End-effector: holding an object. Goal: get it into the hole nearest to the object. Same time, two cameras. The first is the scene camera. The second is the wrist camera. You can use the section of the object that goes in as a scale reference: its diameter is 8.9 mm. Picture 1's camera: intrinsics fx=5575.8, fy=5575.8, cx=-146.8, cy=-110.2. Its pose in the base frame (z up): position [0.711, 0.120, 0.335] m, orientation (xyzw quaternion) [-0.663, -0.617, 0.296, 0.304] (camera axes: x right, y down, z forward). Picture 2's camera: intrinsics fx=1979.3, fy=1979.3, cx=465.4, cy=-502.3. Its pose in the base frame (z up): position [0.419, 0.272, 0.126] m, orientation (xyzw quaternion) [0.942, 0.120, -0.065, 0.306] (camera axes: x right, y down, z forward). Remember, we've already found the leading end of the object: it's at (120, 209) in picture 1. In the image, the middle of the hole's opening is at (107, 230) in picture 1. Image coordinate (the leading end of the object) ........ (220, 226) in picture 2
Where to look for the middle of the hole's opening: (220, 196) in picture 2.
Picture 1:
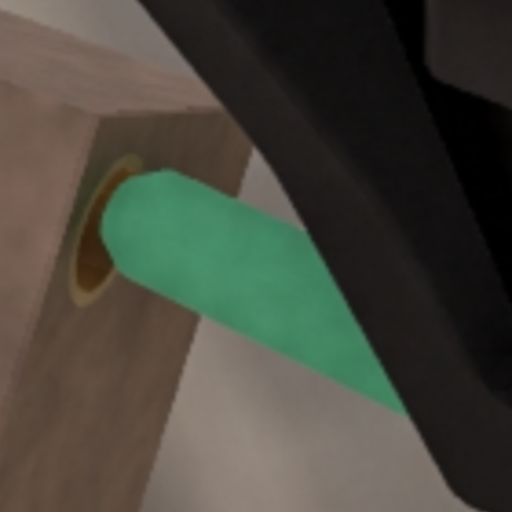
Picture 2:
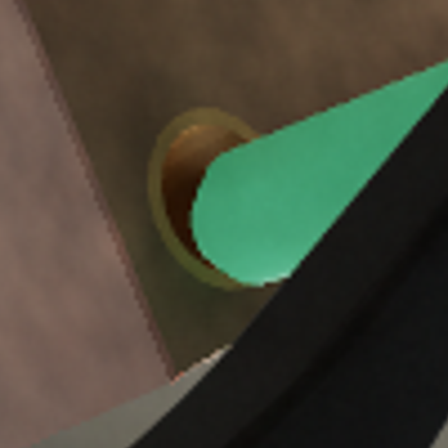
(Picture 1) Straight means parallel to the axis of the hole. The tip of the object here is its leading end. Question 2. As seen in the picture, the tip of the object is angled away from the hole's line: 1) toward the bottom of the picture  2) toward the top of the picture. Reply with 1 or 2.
2
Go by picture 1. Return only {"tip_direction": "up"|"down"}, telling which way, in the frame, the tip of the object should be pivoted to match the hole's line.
{"tip_direction": "down"}
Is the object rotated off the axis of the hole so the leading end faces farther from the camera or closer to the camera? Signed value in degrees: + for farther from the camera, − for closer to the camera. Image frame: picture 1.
4
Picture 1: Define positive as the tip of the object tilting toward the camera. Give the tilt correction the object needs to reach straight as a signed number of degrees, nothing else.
4
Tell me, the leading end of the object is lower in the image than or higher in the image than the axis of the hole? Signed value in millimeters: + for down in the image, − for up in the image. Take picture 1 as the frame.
-1.8
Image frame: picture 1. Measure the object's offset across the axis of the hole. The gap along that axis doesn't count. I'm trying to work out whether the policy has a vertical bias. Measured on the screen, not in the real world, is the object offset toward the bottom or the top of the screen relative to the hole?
Top
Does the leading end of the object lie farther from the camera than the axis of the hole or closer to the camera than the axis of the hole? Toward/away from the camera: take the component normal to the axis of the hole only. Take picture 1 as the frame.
closer
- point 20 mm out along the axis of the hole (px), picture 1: (347, 321)
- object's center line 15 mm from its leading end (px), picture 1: (290, 291)
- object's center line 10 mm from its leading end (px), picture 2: (329, 185)
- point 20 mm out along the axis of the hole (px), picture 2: (421, 93)
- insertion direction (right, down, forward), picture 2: [-0.69, 0.50, 0.52]
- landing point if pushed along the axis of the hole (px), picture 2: (209, 231)
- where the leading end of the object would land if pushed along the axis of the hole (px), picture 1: (107, 204)
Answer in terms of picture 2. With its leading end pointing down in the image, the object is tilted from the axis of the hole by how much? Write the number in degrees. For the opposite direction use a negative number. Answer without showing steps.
-5
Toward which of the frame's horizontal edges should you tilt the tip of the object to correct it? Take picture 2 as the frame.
Toward the bottom edge
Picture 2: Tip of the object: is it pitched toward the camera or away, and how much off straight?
Toward, 4°
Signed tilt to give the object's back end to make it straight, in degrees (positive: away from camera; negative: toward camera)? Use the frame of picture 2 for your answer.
-4°
